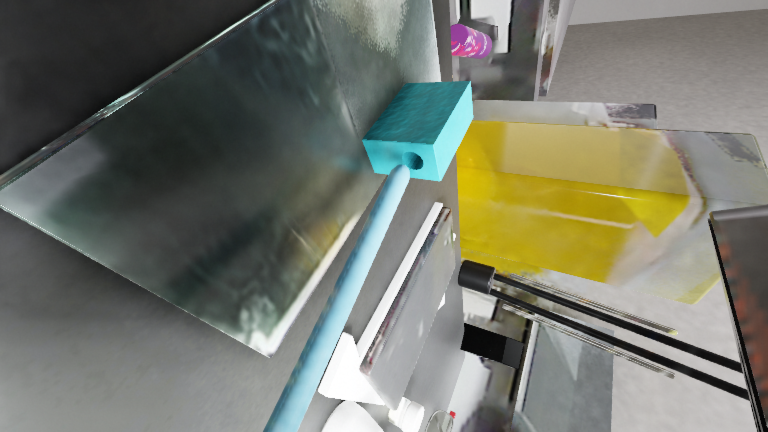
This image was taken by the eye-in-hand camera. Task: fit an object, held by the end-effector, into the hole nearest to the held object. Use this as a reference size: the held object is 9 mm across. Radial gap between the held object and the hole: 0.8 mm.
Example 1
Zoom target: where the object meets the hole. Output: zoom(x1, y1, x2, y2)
zoom(350, 130, 450, 230)
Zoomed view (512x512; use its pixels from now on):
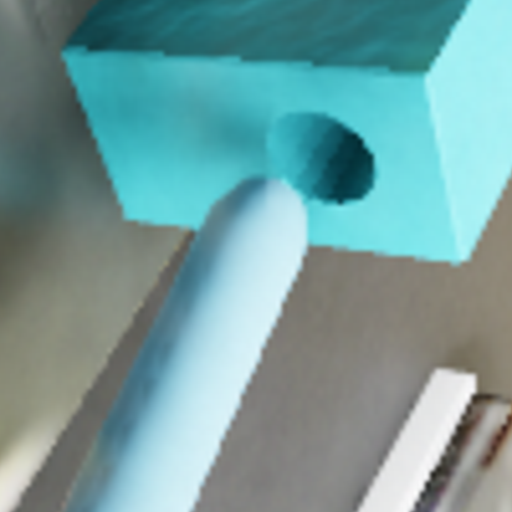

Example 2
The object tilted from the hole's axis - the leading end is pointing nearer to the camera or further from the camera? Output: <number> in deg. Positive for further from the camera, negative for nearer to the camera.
6

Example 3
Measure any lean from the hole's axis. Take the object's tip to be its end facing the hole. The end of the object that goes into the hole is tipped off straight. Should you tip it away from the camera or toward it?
toward

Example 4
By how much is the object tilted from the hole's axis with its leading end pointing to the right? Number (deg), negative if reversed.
-5

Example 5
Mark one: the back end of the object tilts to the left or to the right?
right

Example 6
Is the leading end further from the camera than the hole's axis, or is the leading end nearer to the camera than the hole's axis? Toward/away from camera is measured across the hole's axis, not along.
further

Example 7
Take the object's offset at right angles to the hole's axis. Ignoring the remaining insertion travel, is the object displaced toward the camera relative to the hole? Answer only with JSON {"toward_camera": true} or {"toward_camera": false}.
{"toward_camera": false}

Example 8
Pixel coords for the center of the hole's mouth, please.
(321, 158)

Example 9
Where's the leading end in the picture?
(267, 206)

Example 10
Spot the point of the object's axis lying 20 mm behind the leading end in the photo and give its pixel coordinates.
(191, 368)

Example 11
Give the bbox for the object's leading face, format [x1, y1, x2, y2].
[226, 171, 309, 240]

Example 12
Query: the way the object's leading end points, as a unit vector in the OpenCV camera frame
[0.34, -0.74, 0.58]

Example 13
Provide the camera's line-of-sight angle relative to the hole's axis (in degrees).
48

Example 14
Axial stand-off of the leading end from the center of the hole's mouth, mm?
6.6 mm

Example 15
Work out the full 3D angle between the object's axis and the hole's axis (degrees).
7
